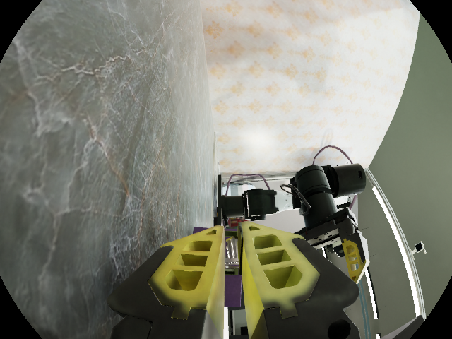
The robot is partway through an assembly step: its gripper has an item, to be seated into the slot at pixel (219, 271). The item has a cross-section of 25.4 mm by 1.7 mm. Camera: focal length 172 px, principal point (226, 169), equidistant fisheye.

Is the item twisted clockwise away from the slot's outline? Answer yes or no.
No
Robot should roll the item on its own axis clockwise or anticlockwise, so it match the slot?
clockwise
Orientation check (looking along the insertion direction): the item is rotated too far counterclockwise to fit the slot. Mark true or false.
True
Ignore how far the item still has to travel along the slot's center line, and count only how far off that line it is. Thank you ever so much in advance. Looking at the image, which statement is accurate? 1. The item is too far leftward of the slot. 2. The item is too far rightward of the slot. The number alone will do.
2
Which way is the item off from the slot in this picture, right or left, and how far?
Right, 15.1 mm
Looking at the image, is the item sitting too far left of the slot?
No
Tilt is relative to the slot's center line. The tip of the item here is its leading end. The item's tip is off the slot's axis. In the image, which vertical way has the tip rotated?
Down
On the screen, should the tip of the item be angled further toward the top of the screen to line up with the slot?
Yes
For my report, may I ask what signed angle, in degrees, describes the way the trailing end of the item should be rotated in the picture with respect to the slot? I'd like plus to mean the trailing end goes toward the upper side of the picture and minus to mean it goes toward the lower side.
-11.2°
